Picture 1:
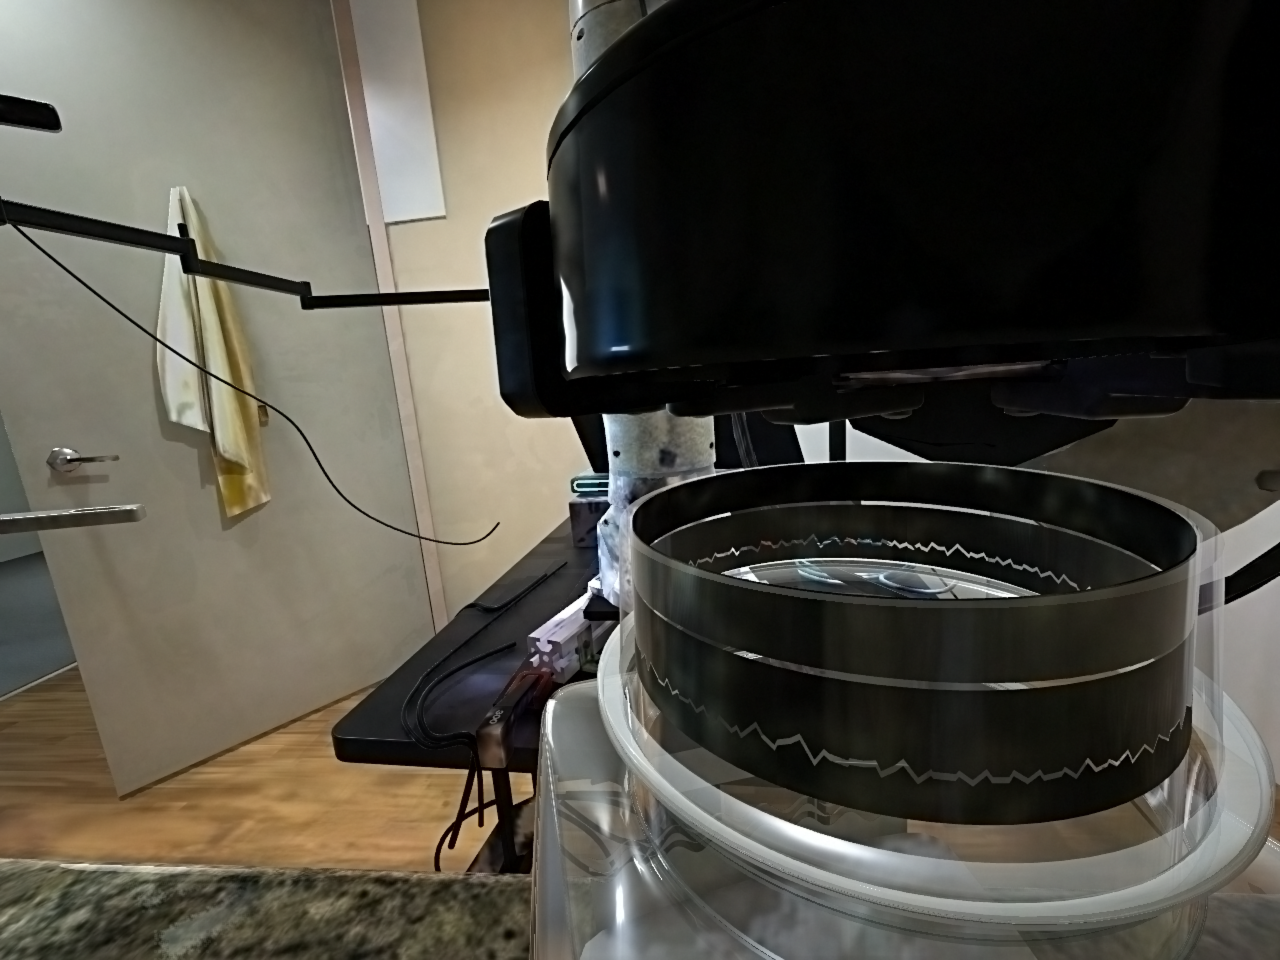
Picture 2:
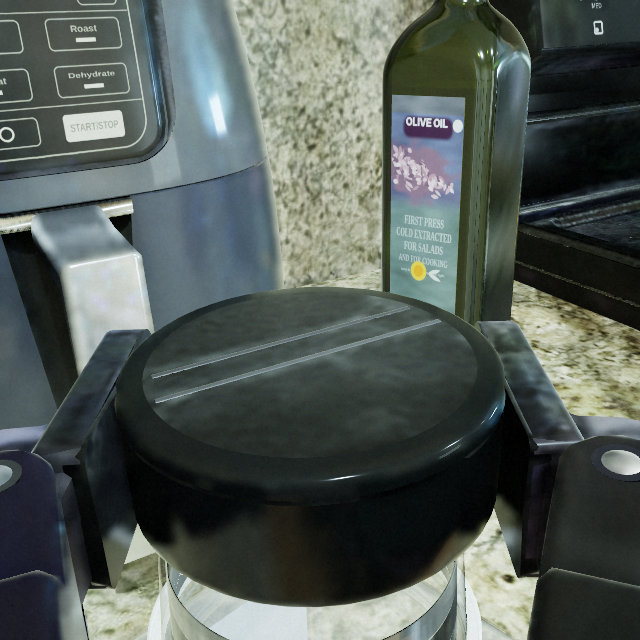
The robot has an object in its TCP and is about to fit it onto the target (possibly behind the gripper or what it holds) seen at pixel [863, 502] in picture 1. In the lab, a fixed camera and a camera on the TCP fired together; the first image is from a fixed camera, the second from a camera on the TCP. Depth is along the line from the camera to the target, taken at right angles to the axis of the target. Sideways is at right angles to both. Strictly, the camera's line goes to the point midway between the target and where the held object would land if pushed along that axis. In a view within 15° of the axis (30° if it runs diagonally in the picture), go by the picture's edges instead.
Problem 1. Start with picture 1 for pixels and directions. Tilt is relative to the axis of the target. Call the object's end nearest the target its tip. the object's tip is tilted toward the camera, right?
yes
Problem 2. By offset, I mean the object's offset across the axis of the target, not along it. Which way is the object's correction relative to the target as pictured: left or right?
Right
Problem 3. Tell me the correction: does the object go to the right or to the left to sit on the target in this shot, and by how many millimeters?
To the right, 1.0 millimeters
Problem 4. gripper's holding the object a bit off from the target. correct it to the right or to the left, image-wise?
to the right
